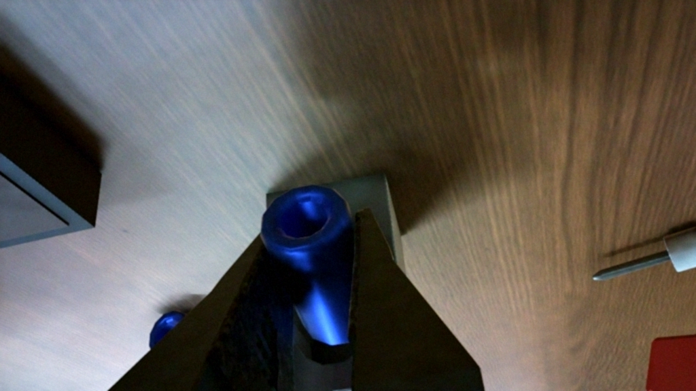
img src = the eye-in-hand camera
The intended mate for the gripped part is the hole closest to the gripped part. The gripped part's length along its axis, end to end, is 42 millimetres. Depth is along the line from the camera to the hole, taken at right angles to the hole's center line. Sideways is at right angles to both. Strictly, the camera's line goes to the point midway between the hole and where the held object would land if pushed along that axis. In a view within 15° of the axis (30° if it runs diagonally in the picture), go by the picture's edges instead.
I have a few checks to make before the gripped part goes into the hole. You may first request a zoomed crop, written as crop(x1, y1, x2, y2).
crop(220, 151, 460, 391)
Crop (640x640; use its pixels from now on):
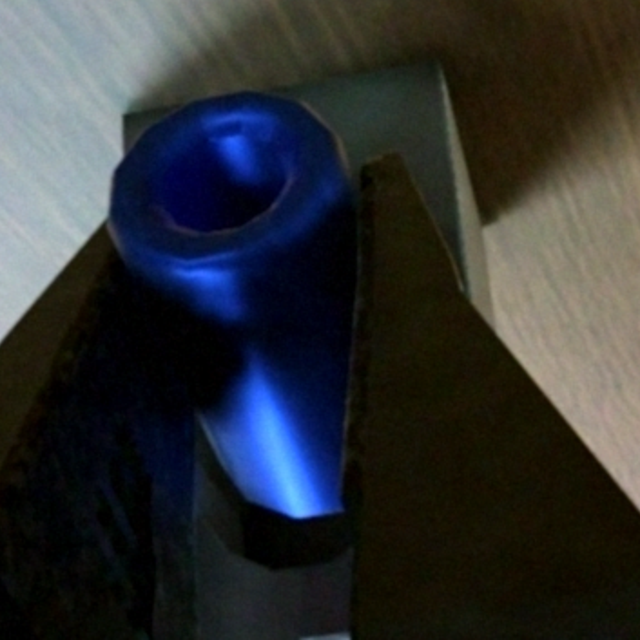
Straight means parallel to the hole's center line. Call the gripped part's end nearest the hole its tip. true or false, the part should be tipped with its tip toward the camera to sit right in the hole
false
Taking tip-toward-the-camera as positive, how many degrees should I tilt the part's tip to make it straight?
-13 degrees
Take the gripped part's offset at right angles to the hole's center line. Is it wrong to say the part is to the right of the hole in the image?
No
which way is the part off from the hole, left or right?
right
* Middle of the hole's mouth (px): x=294, y=464
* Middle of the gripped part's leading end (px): x=324, y=432
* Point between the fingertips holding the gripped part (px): x=272, y=240
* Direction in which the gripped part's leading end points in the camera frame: [0.22, 0.69, 0.69]
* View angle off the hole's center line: 23 degrees
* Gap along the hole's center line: 4 mm
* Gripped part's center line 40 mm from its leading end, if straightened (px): x=238, y=270
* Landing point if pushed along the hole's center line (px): x=330, y=444
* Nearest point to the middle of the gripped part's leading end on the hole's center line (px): x=287, y=452
